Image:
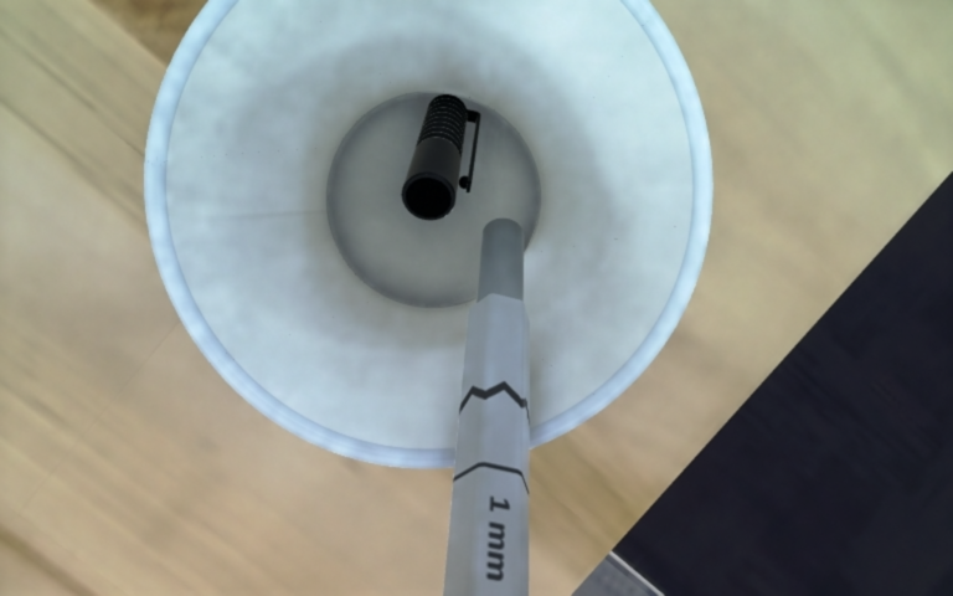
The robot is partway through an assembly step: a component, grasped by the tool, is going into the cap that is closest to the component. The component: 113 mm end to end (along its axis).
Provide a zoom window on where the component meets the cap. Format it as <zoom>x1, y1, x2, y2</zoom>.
<zoom>350, 120, 690, 460</zoom>
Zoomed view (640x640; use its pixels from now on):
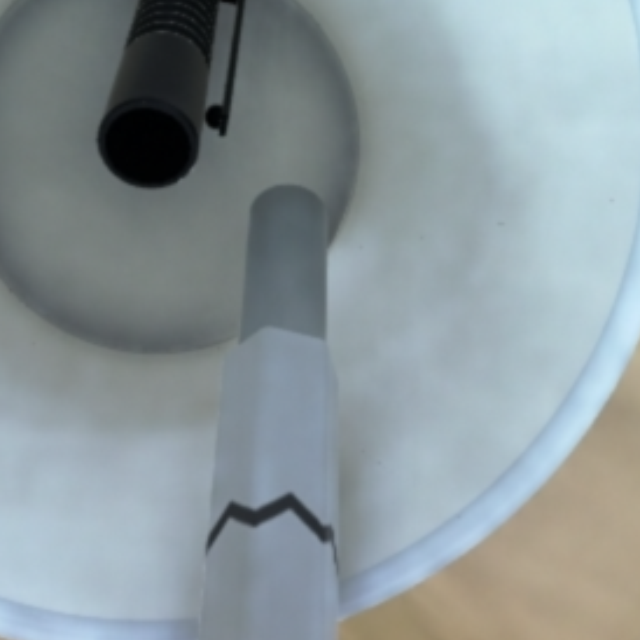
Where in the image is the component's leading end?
(288, 217)
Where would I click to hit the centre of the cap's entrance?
(147, 146)
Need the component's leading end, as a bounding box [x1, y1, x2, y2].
[248, 184, 327, 249]
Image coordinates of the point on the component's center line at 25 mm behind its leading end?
(281, 359)
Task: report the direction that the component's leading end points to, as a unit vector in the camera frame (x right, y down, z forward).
[0.05, -0.63, 0.77]
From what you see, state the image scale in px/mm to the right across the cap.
8.3
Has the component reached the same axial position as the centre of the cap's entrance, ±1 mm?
no
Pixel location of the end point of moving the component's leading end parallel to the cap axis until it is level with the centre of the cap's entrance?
(291, 163)
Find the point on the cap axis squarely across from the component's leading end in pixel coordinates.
(135, 199)
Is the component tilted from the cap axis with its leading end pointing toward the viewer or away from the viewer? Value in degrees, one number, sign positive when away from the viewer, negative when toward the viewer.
-0.9
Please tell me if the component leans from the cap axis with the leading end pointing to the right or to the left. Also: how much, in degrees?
left, 0.6°
